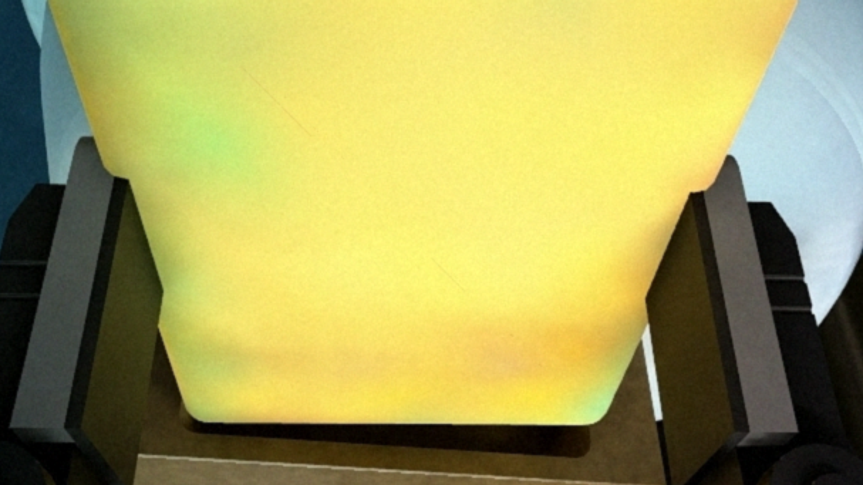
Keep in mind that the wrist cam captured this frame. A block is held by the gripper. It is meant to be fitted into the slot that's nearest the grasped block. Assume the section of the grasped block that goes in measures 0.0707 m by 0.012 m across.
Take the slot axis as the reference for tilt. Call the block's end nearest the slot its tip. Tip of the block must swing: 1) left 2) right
1
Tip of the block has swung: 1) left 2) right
2
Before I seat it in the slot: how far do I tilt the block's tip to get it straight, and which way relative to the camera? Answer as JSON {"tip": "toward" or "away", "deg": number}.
{"tip": "toward", "deg": 2}
